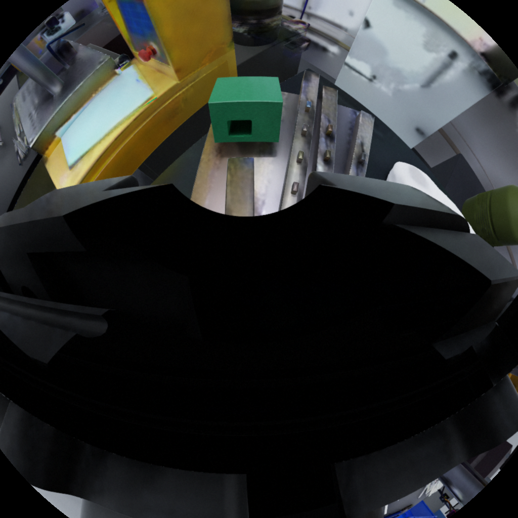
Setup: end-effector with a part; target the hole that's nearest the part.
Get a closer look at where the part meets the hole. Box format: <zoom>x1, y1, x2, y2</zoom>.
<zoom>180, 100, 320, 240</zoom>
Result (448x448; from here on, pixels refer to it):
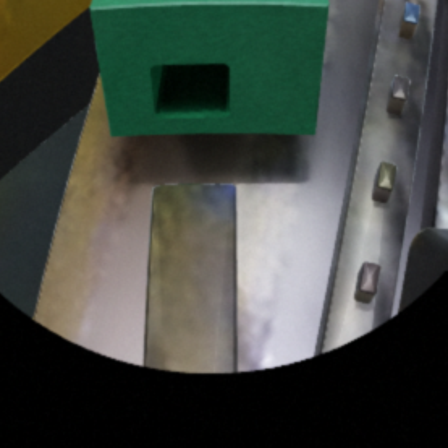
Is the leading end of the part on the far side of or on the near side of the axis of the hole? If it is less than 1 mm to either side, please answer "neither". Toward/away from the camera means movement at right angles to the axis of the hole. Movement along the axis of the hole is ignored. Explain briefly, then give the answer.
Leading end at (195, 202), hole at (191, 91)
Gap along the axis ≈ 34.8 mm
Pushed straight in, it lands at (202, 111)
Its miss has a component of 18.6 px to the far side
Scale that way ≈ 3.11 px/mm
Offset = 18.6 / 3.11 = 6.0 mm
Final answer: far side
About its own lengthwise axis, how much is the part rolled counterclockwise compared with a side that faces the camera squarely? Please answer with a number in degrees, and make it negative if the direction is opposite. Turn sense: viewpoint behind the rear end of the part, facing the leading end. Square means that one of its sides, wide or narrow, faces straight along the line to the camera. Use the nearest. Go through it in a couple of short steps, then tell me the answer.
Across its leading end, its midline runs from (155, 203) to (236, 201)
Square to the camera, that would run from (155, 201) to (236, 203)
So it's rolled about 3° counterclockwise
Final answer: 3
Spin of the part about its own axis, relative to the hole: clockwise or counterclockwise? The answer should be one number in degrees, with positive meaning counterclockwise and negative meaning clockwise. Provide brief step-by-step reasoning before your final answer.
Across its leading end, its midline runs from (155, 203) to (236, 201)
Matched to the hole, that would run from (155, 203) to (236, 201)
So it's rolled about 0°
Final answer: 0
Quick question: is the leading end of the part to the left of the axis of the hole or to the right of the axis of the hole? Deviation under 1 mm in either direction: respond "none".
right
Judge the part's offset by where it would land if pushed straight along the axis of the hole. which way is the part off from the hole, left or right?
right
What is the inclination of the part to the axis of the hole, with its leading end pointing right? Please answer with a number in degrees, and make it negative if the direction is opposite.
-2
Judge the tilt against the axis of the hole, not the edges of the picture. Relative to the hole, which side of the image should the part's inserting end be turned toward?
Right
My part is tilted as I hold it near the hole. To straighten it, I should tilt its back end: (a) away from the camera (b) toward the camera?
b
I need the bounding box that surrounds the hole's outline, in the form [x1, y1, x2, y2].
[149, 63, 229, 118]
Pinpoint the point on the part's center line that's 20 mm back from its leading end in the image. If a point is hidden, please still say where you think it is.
(193, 279)
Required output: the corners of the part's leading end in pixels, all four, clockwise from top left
(151, 182), (236, 180), (236, 221), (158, 222)
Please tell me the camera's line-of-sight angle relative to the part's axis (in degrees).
55
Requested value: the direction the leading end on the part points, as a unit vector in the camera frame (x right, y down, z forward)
[-0.01, -0.98, 0.18]
